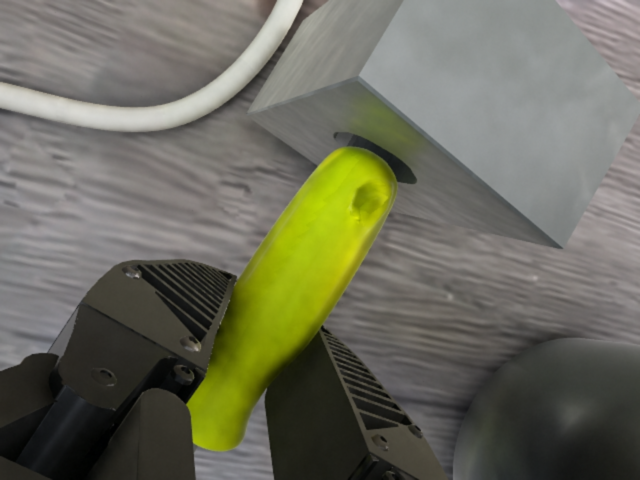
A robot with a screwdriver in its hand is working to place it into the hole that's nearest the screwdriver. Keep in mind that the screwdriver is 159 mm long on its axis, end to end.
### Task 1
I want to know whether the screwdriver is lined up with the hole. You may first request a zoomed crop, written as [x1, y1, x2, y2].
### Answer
[140, 80, 530, 470]
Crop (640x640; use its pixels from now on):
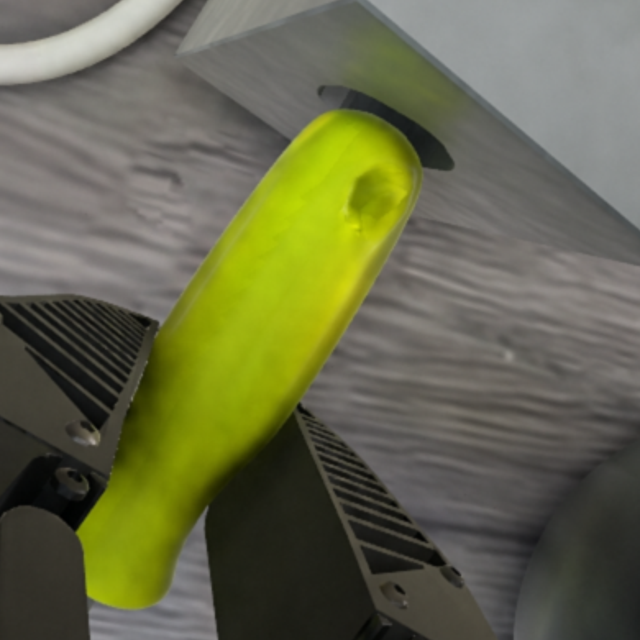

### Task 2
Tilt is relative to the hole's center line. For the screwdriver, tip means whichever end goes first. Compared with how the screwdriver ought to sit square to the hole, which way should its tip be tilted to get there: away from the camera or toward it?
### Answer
Away from the camera

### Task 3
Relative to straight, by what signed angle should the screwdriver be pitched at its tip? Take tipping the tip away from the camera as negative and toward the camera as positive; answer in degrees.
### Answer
-5.3°

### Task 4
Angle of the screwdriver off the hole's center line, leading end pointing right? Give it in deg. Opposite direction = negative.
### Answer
2.6

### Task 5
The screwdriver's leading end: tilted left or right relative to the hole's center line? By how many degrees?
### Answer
right, 2.6°

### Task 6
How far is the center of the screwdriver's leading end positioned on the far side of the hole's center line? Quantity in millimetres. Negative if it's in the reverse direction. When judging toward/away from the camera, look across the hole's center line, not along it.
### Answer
-4.4

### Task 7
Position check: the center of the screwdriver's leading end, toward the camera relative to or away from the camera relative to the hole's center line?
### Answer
toward
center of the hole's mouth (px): (385, 129)
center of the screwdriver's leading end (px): (386, 126)
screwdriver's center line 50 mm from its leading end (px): (222, 376)
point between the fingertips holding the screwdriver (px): (181, 416)
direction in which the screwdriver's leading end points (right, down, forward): [0.55, -0.84, -0.05]
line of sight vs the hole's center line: 75.5°
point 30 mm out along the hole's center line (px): (295, 279)

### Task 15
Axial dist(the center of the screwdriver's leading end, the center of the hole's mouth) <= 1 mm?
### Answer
yes
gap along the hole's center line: 0.6 mm
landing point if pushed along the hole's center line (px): (387, 123)
